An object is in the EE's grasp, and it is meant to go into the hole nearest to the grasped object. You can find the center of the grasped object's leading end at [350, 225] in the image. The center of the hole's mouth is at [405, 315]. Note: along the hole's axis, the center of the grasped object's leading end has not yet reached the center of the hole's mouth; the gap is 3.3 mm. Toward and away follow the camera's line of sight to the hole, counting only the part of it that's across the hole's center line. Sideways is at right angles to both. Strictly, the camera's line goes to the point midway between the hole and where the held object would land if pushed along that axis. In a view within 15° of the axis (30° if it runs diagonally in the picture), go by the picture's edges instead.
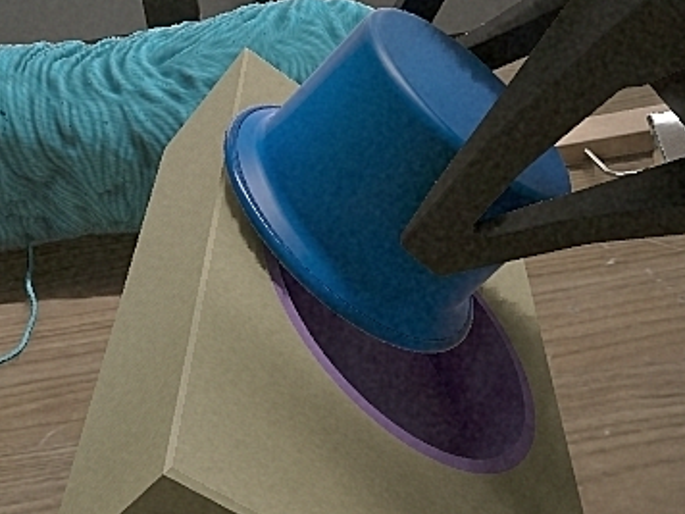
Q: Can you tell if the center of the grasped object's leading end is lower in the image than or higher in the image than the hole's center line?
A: higher
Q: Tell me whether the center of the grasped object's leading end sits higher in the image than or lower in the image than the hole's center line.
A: higher
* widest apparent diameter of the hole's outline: 332 px
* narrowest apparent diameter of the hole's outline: 153 px
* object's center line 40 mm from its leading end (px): [458, 118]
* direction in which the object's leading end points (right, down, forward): [-0.59, 0.61, 0.53]
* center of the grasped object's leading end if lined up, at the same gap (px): [414, 307]
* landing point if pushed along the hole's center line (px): [341, 233]
